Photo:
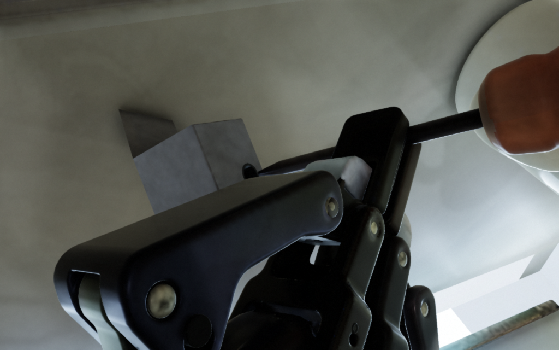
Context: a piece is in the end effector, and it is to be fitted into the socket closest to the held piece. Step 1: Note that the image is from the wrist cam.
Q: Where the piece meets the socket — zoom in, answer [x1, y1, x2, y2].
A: [230, 140, 330, 240]
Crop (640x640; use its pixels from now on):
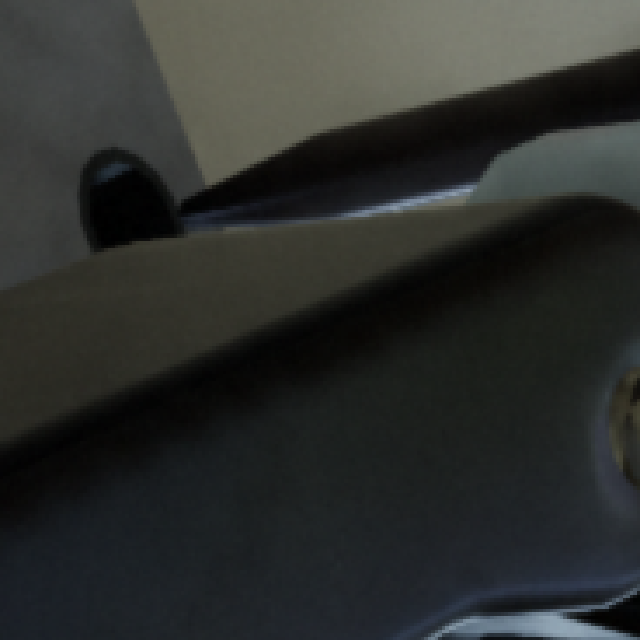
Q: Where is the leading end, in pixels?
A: [189, 214]
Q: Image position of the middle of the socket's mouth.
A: [134, 225]
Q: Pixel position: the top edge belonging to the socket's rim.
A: [107, 164]
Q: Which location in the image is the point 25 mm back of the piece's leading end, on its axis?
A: [508, 133]
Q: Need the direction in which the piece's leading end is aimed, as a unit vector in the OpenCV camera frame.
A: [-0.78, 0.19, 0.60]
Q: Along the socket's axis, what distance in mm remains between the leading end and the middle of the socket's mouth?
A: 1.5 mm
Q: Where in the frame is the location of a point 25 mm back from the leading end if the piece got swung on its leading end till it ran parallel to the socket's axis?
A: [505, 75]
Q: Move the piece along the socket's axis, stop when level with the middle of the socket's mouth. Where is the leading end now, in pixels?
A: [171, 222]
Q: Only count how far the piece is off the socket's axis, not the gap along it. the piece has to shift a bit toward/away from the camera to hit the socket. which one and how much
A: toward, 3.8 mm
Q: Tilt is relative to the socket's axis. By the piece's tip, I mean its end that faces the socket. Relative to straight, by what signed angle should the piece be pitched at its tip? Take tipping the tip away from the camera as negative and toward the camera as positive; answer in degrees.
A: +4°
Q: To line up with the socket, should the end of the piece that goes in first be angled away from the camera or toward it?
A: toward
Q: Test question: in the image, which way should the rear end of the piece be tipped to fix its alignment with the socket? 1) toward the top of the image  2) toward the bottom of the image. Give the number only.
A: 1
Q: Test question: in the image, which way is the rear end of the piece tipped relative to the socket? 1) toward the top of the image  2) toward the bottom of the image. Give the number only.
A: 2
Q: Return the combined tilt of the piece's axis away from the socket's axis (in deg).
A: 8°
